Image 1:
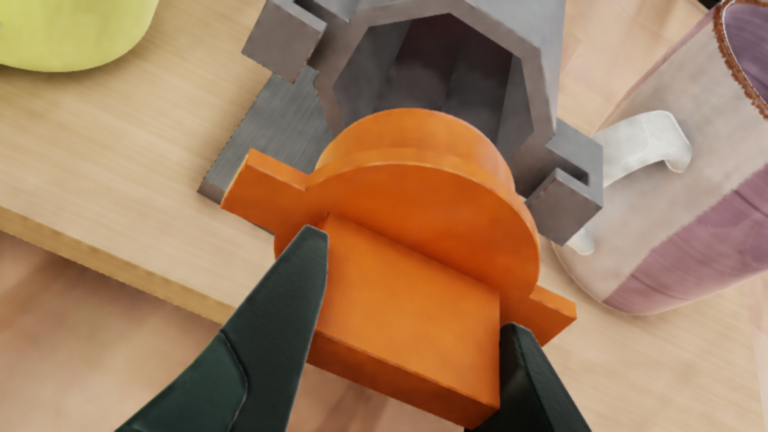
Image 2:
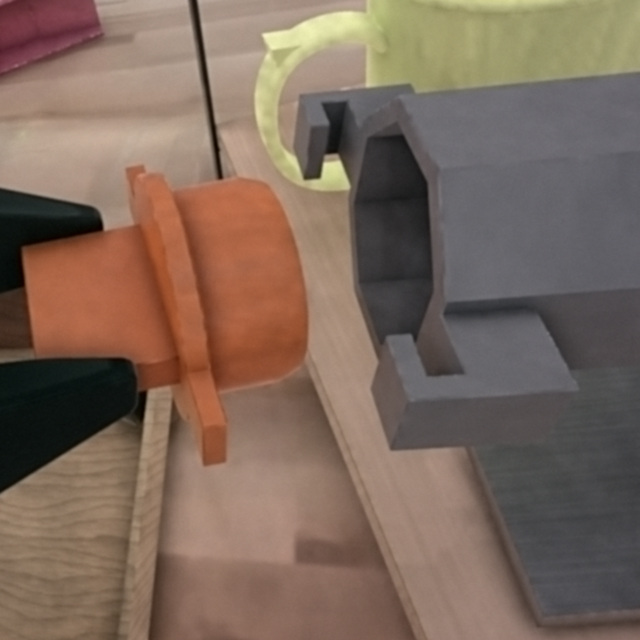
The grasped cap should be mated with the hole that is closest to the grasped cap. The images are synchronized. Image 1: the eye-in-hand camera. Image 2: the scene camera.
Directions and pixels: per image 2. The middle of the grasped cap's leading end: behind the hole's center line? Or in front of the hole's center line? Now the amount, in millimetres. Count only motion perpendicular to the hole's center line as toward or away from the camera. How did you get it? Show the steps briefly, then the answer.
Image 2: leading end at (275, 275), hole at (388, 241)
Image 1: leading end at (414, 183), hole at (431, 109)
Let g be the gap along the axis, d the offset away from image 2's camera, and s the offset downward in image 2
s ≈ 4.6 mm
In image 2 it looks 19.7 mm out along the axis: 0.95 g + 0.31 d - 0.01 s = 19.7
In image 1 it looks 1.2 mm across the axis (right is positive): -0.87 d + 0.5 s = 1.2
Solving: g = 20.4 mm, d = 1.3 mm
Final answer: 1.3 mm behind
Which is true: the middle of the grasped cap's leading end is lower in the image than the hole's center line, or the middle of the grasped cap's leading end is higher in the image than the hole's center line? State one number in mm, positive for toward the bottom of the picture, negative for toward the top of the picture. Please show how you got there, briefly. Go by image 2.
Leading end at (275, 275), hole at (388, 241)
Gap along the axis ≈ 20.3 mm
Pushed straight in, it lands at (387, 266)
Its miss has a component of 25.4 px toward the bottom of the picture
Scale that way ≈ 5.49 px/mm
Offset = 25.4 / 5.49 = 4.6 mm
Final answer: 4.6
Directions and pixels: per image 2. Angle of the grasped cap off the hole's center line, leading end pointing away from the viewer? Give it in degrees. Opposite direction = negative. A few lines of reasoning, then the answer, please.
If it were straight, the grasped cap would be seen about 80° from end-on
It's seen about 75° from end-on
Its rear end leans 80 - 75 = 5° toward the viewer, so its leading end points away from the viewer
Final answer: 5
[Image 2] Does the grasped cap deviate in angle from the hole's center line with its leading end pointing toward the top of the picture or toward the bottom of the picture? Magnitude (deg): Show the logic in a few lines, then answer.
Leading end at (275, 275)
30 mm back along its center line: (116, 306)
If it were straight, that would be at (114, 288)
The difference has a component of 18.5 px toward the bottom of the picture
At about 5.34 px/mm, that's 18.5 / 5.34 = 3.5 mm
Its rear end leans asin(3.5 / 30) = 7° that way, so its leading end points toward the top of the picture
Final answer: 7° up
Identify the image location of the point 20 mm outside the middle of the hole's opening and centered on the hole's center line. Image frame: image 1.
(414, 161)
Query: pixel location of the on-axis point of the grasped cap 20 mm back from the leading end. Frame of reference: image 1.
(406, 257)
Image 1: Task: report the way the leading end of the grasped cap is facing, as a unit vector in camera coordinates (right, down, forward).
[0.10, -0.68, 0.73]
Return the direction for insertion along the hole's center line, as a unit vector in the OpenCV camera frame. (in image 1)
[0.21, -0.60, 0.77]
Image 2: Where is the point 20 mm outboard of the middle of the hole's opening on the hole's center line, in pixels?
(276, 250)
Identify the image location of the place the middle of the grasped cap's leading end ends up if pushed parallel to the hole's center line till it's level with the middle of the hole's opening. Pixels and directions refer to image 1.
(431, 128)
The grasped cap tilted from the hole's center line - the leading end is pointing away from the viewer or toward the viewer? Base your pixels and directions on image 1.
Toward
